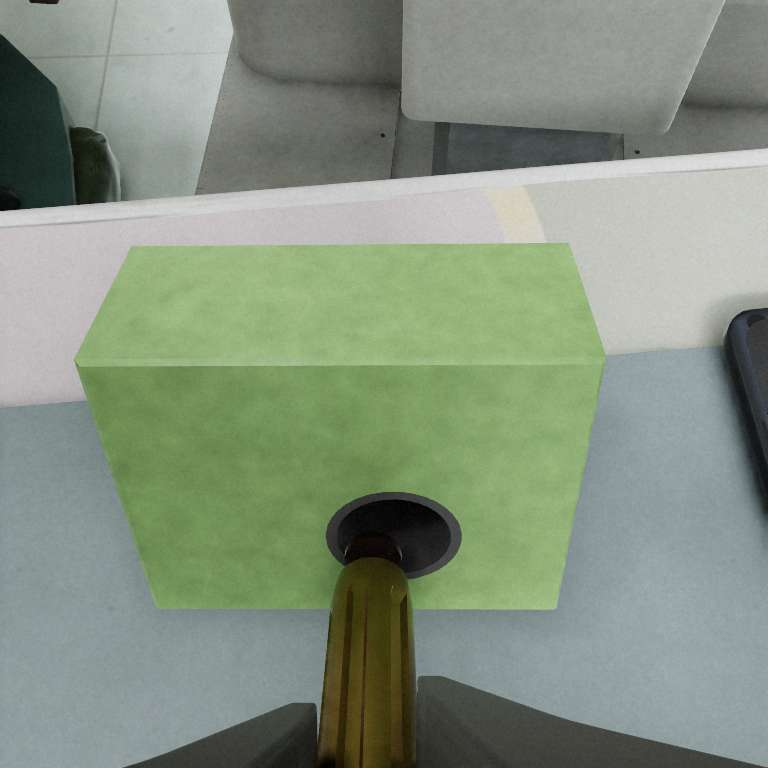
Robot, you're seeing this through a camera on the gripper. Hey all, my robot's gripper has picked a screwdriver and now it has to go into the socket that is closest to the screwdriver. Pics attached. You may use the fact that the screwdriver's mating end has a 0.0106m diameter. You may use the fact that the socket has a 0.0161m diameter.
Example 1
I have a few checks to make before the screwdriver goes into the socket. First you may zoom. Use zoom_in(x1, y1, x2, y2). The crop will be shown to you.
zoom_in(140, 338, 570, 768)
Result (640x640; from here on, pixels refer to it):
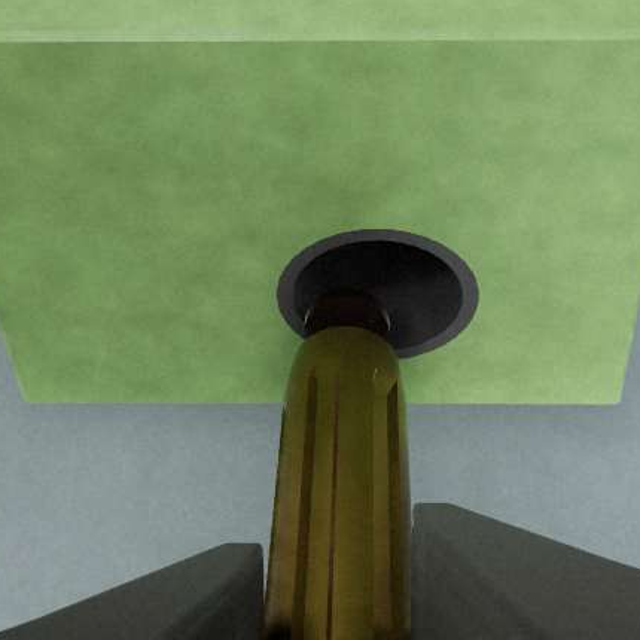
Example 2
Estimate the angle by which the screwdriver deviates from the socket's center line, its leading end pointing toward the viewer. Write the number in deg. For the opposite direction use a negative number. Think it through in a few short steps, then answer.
If it were straight, the screwdriver would be seen about 51° from end-on
It's seen about 37° from end-on
Its rear end leans 51 - 37 = 14° toward the viewer, so its leading end points away from the viewer
=> -14
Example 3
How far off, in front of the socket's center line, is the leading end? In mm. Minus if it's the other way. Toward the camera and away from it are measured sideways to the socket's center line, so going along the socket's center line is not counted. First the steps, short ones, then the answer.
Leading end at [347, 321], socket at [377, 298]
Gap along the axis ≈ 1.4 mm
Pushed straight in, it lands at [347, 310]
Its miss has a component of 12.4 px away from the viewer
Scale that way ≈ 6.82 px/mm
Offset = 12.4 / 6.82 = 1.8 mm
=> -1.8
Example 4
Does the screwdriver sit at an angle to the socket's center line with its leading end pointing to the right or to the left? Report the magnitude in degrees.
0 degrees
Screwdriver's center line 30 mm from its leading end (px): [340, 578]
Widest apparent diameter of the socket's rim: 171 px
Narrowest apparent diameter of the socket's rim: 111 px
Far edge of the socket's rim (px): [375, 351]
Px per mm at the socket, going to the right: 10.6
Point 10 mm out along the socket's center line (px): [377, 387]
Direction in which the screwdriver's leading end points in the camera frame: [0.00, -0.43, 0.91]
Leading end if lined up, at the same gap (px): [377, 309]
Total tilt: 14 degrees
